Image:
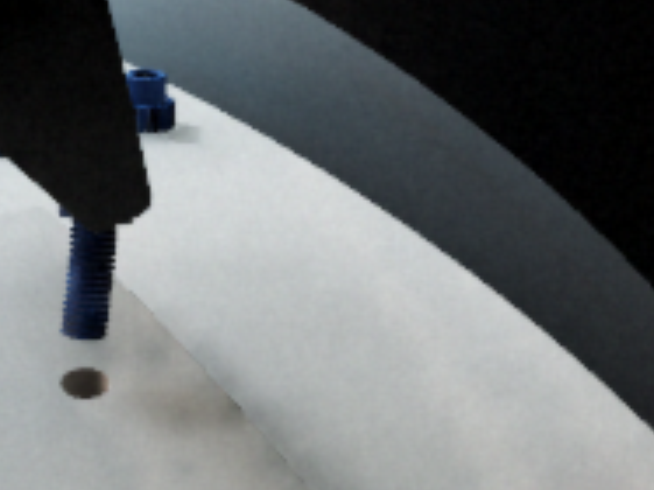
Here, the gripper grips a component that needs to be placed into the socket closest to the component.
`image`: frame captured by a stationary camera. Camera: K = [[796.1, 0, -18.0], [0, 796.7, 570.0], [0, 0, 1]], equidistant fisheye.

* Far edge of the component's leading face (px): (82, 327)
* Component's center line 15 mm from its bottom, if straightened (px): (82, 259)
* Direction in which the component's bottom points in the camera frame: [-0.06, 0.83, 0.55]
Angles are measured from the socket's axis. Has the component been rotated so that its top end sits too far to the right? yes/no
yes
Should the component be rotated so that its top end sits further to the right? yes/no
no
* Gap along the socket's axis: 11.0 mm
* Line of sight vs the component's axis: 74°
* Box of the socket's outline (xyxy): [61, 368, 110, 397]
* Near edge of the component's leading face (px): (84, 340)
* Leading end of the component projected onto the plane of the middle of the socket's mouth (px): (83, 383)
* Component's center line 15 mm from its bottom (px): (92, 250)
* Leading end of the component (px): (83, 333)
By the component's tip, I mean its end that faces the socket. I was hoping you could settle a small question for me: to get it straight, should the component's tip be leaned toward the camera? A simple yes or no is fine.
No
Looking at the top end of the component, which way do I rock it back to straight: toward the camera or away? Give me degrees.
Toward the camera, 19°
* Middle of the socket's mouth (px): (85, 382)
